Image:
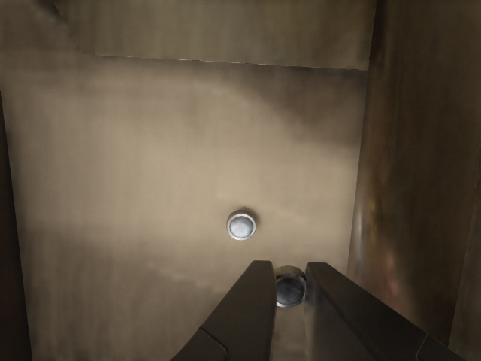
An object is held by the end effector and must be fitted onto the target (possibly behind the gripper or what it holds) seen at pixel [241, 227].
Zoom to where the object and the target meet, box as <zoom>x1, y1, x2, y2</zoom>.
<zoom>140, 141, 360, 361</zoom>
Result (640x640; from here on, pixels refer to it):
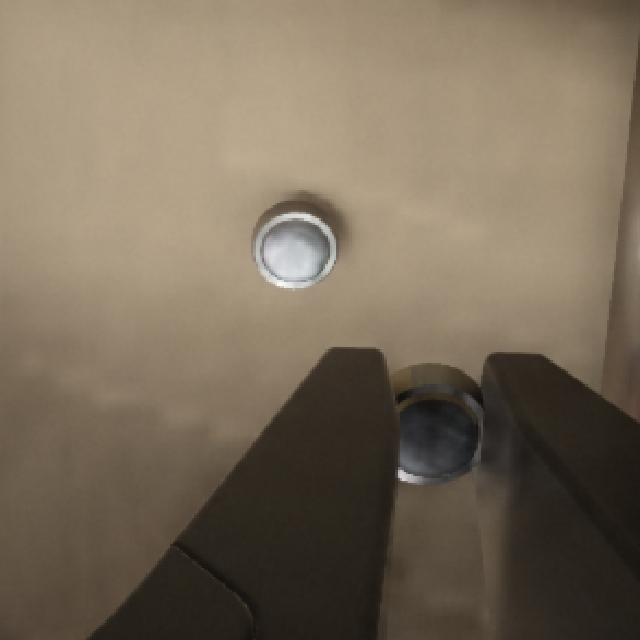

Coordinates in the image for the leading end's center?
(427, 413)

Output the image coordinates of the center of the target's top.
(295, 253)

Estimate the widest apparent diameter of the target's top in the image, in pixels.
86 px

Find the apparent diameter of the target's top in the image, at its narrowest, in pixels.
79 px

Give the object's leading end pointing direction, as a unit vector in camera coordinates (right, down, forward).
[-0.01, -0.33, 0.94]

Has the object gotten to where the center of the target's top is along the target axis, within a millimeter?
No

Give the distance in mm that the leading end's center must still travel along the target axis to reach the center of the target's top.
40.0 mm

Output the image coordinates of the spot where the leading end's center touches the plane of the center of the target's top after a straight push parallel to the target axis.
(386, 205)

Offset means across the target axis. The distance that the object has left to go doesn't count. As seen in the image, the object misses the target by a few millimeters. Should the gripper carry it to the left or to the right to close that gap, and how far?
To the left, 9.5 mm

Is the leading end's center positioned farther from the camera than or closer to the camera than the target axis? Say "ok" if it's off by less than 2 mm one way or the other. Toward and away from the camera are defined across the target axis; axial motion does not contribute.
Closer

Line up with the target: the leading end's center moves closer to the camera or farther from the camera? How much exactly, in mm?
Farther, 4.0 mm
